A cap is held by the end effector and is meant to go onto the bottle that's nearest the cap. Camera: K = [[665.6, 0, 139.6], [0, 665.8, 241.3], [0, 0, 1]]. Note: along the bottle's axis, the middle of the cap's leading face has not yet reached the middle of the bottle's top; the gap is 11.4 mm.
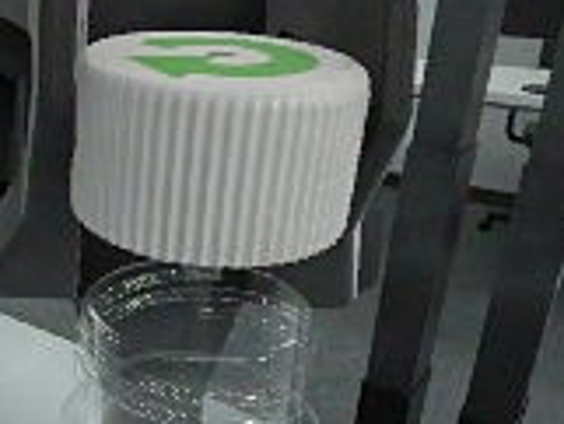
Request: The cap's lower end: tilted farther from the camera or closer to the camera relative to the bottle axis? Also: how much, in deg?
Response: 5 degrees farther
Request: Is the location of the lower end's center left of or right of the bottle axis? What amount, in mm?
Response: 0 mm
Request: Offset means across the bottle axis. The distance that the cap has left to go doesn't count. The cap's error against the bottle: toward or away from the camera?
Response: Away
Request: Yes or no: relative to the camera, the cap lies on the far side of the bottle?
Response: Yes
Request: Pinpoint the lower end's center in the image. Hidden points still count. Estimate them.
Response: (207, 202)
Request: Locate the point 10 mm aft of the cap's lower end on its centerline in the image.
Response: (214, 119)
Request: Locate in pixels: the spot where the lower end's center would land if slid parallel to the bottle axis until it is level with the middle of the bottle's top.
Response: (200, 290)
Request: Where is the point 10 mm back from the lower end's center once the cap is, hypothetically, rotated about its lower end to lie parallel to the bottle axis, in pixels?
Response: (213, 116)
